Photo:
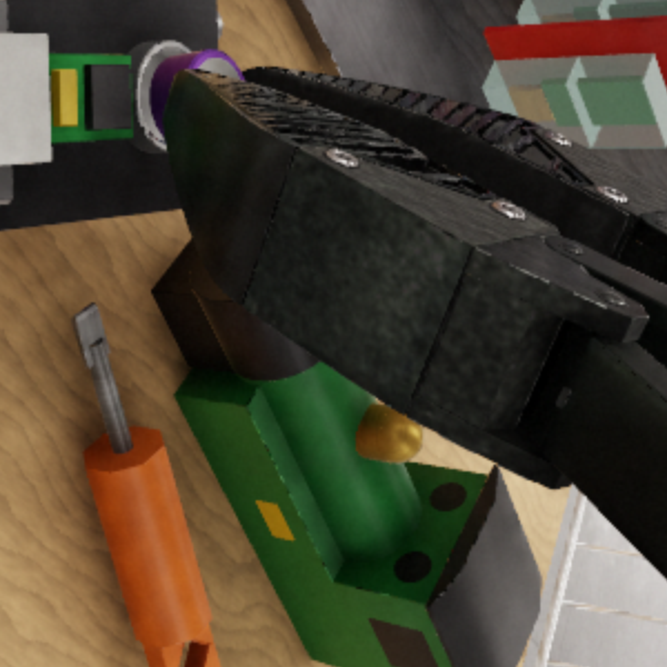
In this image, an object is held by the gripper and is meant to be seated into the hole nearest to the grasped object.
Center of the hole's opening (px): (172, 96)
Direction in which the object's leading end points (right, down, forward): [-0.69, 0.09, 0.72]
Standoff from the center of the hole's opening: 11 mm
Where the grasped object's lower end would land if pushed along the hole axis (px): (134, 103)
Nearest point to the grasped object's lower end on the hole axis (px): (217, 94)
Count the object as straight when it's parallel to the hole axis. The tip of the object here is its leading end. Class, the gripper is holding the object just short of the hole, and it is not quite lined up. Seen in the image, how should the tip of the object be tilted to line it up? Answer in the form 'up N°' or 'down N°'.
up 5°
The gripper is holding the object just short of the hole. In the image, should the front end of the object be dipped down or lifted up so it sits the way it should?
up
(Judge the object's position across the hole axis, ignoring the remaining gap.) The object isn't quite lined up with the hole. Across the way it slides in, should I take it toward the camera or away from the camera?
away
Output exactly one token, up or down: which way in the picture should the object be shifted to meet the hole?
up
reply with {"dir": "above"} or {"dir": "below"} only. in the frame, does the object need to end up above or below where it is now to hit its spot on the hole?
{"dir": "above"}
